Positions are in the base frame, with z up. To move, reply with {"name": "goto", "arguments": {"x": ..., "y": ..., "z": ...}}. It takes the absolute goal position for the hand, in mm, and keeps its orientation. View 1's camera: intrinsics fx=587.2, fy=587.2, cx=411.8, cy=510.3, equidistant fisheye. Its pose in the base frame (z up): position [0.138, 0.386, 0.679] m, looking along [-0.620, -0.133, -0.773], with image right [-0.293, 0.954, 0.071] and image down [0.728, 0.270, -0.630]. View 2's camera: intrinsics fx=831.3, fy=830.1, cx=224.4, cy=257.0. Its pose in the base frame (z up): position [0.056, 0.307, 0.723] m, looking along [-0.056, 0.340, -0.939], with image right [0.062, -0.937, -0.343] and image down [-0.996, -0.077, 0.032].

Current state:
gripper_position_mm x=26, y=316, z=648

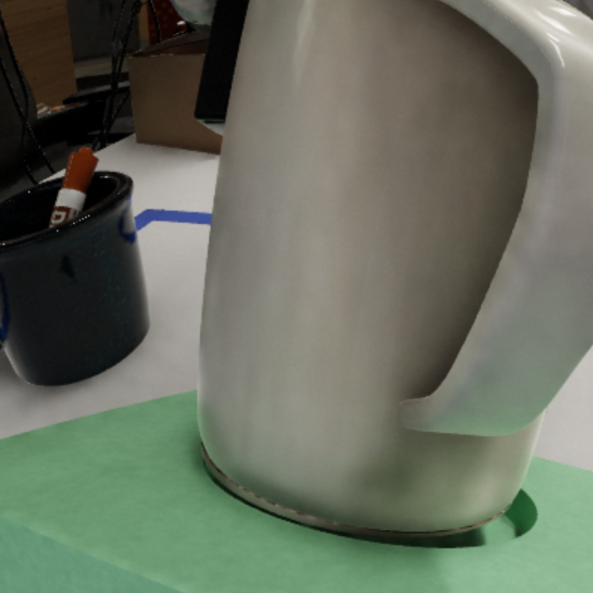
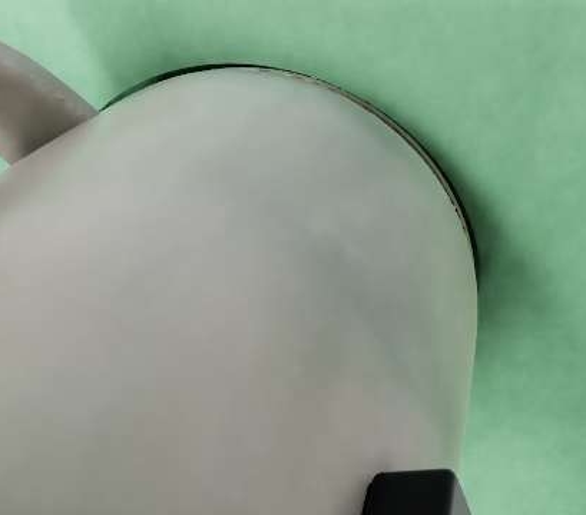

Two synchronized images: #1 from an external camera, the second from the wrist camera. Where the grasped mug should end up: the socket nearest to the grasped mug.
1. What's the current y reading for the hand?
316

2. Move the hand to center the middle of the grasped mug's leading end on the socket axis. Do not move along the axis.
{"name": "goto", "arguments": {"x": 23, "y": 319, "z": 646}}
